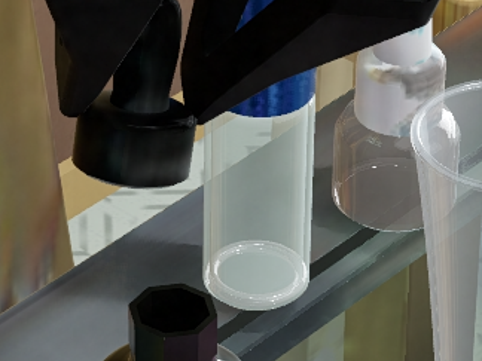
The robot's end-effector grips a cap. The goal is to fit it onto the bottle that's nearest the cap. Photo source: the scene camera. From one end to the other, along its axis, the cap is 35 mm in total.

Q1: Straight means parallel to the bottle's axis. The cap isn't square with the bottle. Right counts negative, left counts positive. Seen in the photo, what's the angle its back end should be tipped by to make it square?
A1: 8°
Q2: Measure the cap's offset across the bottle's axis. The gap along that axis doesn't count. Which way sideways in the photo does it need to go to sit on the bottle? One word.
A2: right
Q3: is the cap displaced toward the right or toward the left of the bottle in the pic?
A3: toward the left
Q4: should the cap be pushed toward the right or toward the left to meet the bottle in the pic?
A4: toward the right
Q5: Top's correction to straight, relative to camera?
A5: 16° toward the camera.
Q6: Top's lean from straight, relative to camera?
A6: 16° away from the camera.
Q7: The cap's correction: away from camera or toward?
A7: Toward the camera.
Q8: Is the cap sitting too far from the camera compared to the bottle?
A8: Yes
